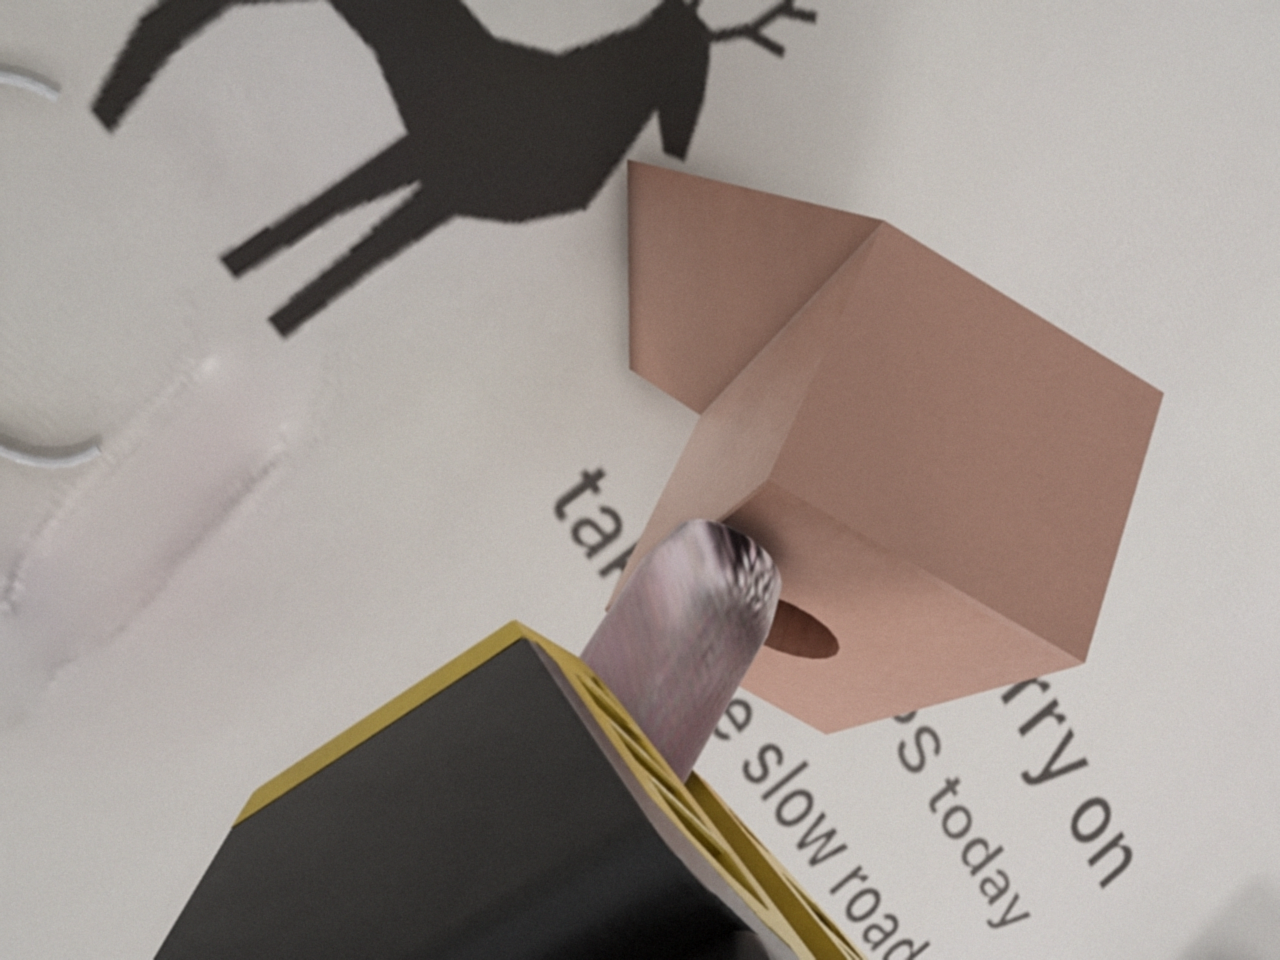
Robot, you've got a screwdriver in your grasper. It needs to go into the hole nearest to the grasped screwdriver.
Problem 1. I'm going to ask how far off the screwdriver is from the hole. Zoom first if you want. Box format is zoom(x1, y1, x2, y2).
zoom(460, 400, 960, 900)
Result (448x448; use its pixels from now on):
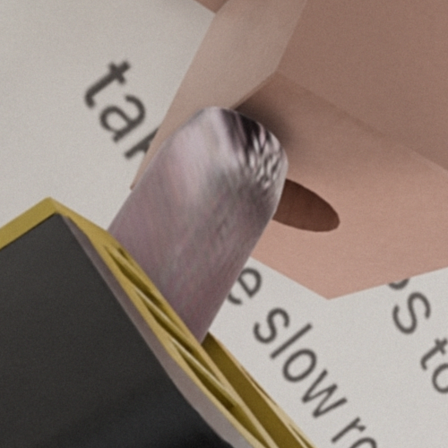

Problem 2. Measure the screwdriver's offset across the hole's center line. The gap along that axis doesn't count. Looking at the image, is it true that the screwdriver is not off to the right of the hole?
Yes

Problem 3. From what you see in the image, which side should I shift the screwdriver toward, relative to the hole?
The right

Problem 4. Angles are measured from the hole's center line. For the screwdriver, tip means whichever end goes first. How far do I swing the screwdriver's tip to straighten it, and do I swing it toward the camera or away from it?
5°, toward the camera

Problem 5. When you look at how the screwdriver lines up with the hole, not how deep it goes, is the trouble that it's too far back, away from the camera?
No

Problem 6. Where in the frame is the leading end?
(244, 134)

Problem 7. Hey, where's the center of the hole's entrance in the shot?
(281, 201)

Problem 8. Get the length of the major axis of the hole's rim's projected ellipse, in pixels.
124

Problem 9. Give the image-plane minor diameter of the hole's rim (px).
44

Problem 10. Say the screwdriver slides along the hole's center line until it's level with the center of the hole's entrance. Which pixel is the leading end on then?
(246, 129)

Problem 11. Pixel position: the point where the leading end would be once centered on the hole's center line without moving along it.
(279, 205)

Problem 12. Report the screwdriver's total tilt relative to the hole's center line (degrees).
7
